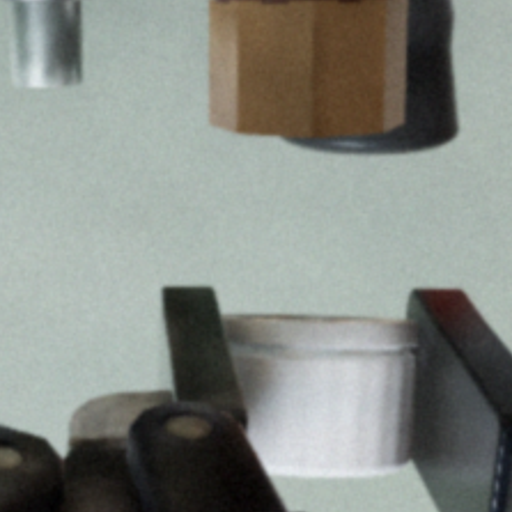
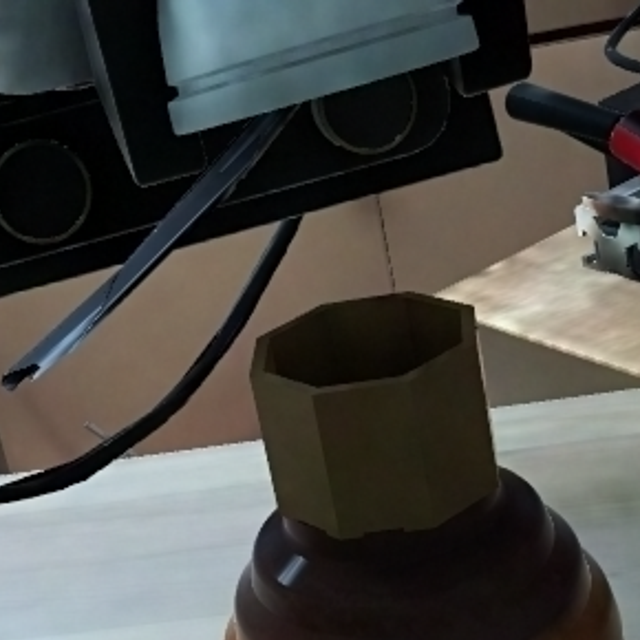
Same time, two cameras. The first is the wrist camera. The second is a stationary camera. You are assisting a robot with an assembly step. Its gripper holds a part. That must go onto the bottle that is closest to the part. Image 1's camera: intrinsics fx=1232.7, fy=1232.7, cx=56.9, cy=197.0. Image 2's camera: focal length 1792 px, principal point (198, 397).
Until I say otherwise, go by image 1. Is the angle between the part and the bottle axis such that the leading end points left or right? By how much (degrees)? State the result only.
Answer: 0°
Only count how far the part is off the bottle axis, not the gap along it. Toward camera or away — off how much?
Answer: 1.8 mm away from the camera.
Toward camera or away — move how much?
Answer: 1.8 mm toward the camera.
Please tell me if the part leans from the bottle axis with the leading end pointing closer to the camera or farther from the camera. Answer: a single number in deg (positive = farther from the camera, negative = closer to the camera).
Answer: 15
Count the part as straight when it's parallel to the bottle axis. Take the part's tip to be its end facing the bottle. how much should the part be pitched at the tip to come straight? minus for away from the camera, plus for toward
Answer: +15°
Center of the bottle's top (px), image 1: (305, 123)
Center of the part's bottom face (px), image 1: (304, 317)
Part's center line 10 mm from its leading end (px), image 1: (303, 392)
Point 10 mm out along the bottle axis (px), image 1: (304, 199)
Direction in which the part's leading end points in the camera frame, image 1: [0.02, -1.00, 0.07]
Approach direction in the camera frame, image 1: [-0.03, -0.98, -0.19]
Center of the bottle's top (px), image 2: (363, 340)
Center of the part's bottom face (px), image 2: (326, 92)
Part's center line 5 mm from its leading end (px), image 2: (312, 41)
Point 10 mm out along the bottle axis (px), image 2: (347, 250)
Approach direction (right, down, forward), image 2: [0.20, 0.89, 0.40]
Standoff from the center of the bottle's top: 26.6 mm
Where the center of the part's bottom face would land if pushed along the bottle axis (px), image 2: (372, 345)
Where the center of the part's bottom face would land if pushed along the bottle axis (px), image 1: (306, 121)
